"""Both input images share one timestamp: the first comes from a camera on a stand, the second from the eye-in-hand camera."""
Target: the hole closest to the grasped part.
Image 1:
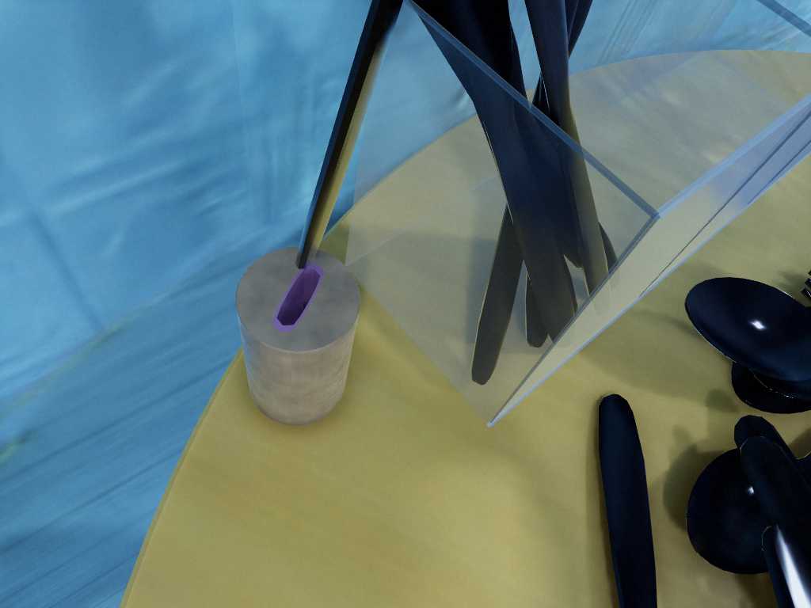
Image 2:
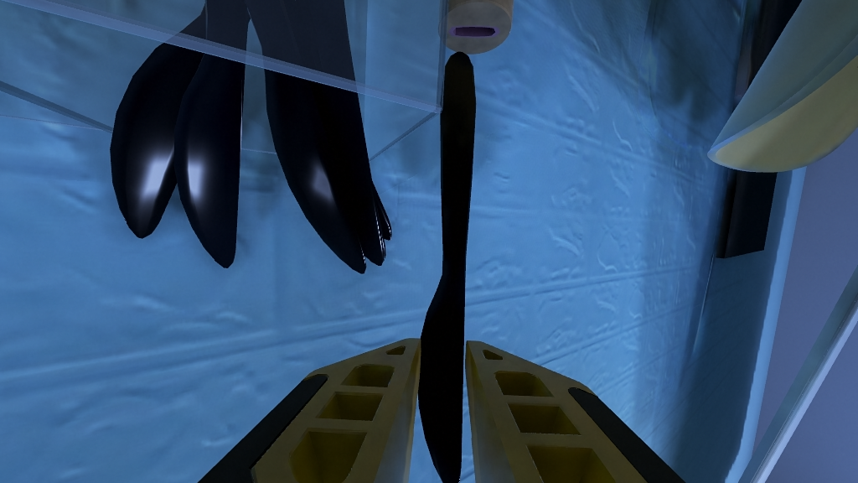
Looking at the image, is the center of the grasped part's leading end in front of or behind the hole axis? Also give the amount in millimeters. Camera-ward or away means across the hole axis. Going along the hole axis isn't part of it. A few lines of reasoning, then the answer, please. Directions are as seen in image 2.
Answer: Image 2: leading end at [459, 54], hole at [474, 31]
Image 1: leading end at [305, 259], hole at [299, 296]
Let g be the gap along the axis, d the offset away from image 2's camera, and s the offset to the right in image 2
s ≈ -5.1 mm
In image 2 it looks 6.6 mm out along the axis: 0.83 g + 0.56 d + 0.01 s = 6.6
In image 1 it looks 1.4 mm across the axis (right is positive): -0.93 d - 0.35 s = 1.4
Solving: g = 7.7 mm, d = 0.4 mm
Answer: 0.4 mm behind
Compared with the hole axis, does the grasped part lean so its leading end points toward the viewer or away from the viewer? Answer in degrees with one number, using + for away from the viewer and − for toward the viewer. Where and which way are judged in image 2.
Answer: 9
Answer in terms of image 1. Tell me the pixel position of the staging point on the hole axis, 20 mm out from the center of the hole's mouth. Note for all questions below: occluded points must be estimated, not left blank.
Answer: [299, 245]
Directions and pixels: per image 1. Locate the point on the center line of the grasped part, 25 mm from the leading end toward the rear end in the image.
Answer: [327, 193]
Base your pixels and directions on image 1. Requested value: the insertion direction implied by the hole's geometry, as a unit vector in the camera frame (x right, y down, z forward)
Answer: [-0.15, 0.49, 0.86]
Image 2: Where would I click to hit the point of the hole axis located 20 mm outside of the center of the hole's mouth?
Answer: [471, 86]
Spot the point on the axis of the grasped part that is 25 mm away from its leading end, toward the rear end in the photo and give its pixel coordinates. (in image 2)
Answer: [456, 116]
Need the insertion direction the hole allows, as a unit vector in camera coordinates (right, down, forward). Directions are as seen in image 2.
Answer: [0.04, -0.99, -0.10]
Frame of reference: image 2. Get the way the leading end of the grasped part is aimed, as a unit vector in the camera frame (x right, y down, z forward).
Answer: [0.06, -1.00, 0.05]
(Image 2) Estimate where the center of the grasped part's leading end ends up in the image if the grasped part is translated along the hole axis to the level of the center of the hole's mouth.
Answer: [460, 33]
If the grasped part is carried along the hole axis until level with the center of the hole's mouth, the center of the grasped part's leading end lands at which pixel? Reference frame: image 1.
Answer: [305, 278]
